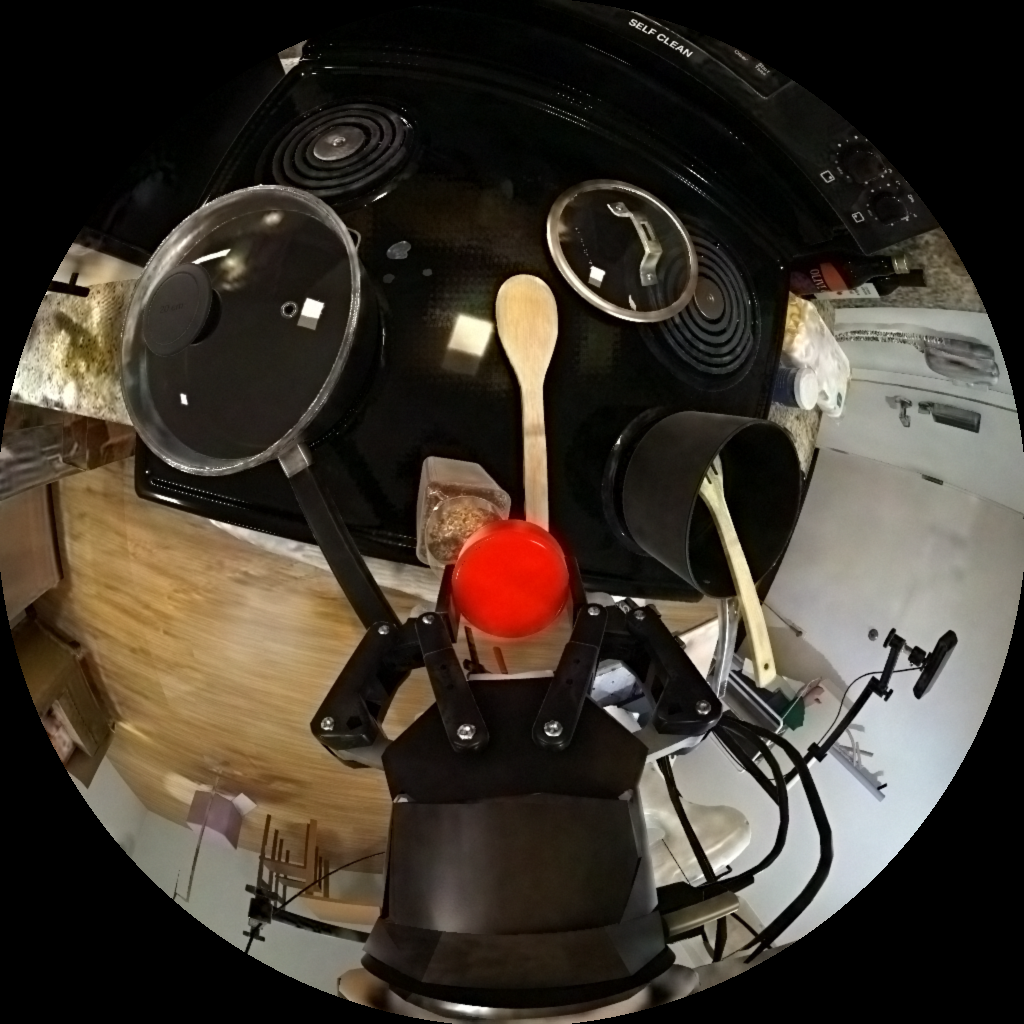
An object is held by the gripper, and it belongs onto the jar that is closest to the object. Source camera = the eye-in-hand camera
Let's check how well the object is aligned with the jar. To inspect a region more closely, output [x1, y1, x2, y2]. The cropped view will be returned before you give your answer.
[300, 420, 540, 660]
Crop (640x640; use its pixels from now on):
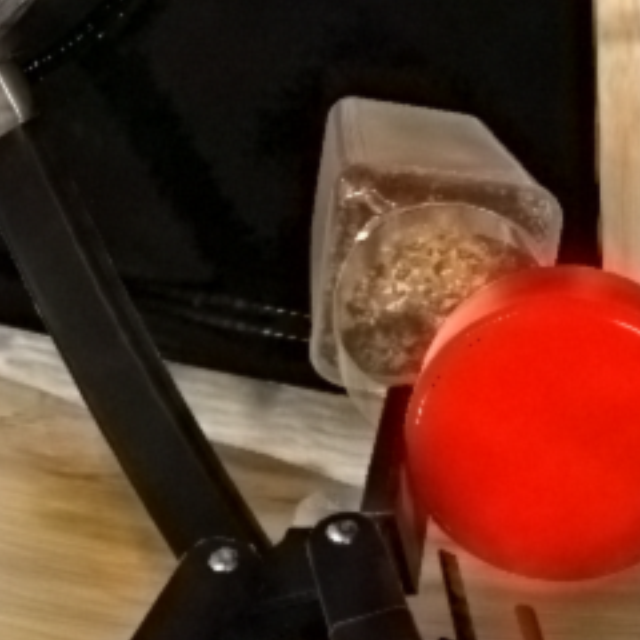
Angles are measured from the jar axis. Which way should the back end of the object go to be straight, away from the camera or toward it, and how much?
Away from the camera, 10 degrees.
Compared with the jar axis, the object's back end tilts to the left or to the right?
Left
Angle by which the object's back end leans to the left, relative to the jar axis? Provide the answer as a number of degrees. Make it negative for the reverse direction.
13
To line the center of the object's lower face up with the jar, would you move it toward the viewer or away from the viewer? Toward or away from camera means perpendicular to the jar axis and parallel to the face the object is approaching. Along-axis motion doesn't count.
Toward
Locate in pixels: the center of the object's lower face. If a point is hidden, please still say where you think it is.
[564, 405]
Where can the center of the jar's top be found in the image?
[454, 346]
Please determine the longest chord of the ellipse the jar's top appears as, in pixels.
235
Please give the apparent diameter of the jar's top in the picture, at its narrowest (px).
213
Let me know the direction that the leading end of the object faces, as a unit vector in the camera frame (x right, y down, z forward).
[0.03, -0.22, 0.97]
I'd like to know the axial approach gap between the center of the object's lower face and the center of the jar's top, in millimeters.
25.2
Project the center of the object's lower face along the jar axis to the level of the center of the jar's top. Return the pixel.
[536, 353]
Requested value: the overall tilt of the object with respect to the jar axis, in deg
16
